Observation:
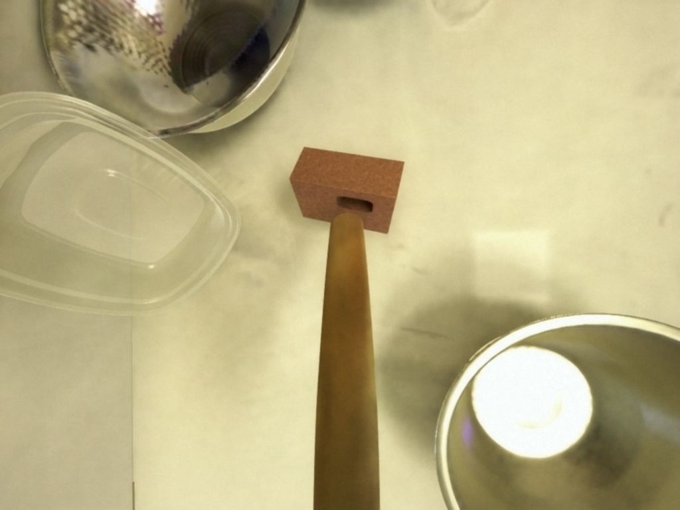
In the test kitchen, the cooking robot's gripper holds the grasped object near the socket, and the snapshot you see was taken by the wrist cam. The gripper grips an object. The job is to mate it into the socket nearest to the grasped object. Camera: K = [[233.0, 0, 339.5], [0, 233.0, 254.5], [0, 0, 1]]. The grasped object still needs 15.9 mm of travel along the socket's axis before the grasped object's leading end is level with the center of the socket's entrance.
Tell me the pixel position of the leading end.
(346, 217)

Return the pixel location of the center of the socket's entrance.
(354, 204)

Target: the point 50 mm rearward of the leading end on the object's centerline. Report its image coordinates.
(346, 283)

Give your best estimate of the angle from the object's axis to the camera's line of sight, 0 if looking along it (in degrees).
45°

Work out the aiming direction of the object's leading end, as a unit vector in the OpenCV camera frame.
[0.02, -0.81, 0.59]

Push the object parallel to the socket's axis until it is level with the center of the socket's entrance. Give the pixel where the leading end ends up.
(352, 199)

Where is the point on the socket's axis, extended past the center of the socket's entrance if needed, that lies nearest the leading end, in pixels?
(348, 222)

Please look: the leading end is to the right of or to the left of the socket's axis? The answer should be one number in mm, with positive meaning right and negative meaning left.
-2.3

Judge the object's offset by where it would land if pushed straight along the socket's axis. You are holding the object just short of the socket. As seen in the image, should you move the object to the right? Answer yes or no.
Yes

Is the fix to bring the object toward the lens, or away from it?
Away from the lens, 5.3 mm.

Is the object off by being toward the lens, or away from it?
Toward the lens, 5.3 mm.

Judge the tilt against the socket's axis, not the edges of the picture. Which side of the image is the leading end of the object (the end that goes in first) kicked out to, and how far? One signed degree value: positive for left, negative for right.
12°

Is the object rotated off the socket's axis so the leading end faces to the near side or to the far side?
Far side

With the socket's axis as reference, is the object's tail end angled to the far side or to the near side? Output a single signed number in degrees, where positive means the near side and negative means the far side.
14

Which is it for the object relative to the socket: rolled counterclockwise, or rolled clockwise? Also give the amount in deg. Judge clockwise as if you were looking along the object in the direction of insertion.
Counterclockwise, 2°
